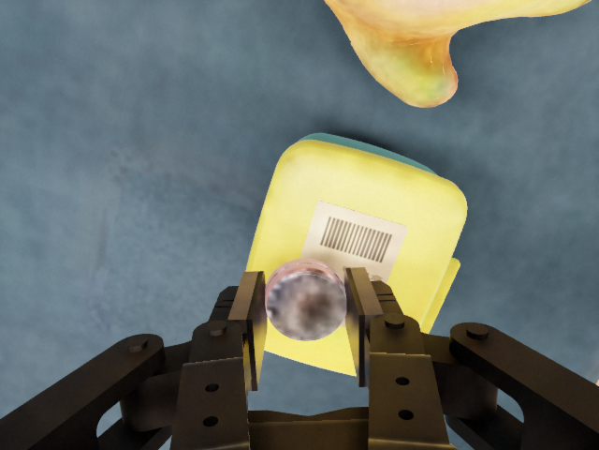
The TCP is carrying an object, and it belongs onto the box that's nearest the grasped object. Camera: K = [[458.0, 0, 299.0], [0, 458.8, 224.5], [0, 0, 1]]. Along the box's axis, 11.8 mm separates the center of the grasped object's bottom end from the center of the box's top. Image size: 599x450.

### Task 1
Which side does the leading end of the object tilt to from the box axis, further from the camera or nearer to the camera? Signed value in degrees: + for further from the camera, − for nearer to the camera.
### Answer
1
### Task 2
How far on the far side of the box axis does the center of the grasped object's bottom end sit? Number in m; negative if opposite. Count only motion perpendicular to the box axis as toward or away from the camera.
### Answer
0.0010
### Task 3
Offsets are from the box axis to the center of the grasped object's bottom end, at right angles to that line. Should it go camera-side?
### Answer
Yes.
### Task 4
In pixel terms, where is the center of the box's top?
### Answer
[343, 278]
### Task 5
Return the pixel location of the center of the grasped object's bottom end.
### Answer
[304, 295]
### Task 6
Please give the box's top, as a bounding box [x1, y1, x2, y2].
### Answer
[244, 163, 458, 376]
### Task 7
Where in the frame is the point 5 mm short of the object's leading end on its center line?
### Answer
[304, 302]
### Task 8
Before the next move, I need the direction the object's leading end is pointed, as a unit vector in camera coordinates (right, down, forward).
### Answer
[0.00, -0.34, 0.94]
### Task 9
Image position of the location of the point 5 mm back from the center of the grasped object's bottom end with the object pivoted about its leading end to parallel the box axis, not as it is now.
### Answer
[303, 302]
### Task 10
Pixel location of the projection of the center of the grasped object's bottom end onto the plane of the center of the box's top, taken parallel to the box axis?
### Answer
[306, 279]
